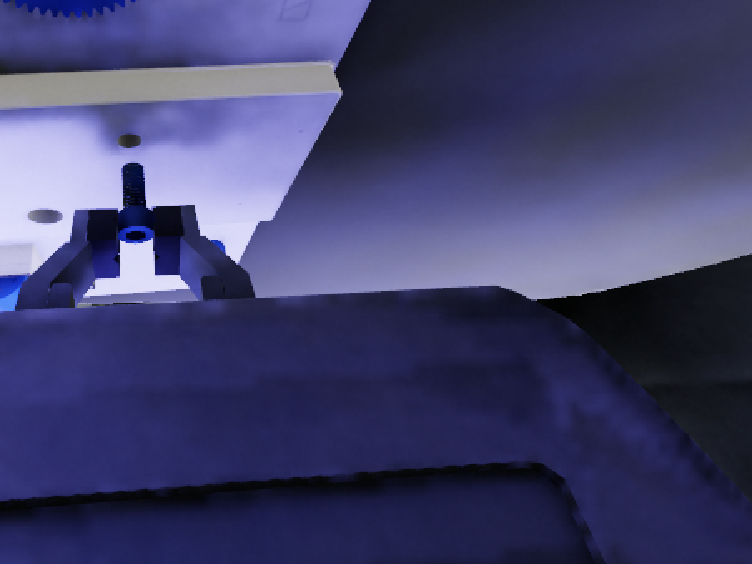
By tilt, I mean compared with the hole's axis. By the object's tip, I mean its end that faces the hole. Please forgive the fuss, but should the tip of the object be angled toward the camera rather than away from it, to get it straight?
Yes
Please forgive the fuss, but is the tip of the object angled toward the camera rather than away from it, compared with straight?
No
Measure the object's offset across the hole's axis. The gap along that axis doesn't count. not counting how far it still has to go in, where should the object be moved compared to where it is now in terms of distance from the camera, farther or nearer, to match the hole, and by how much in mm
nearer, 4.4 mm
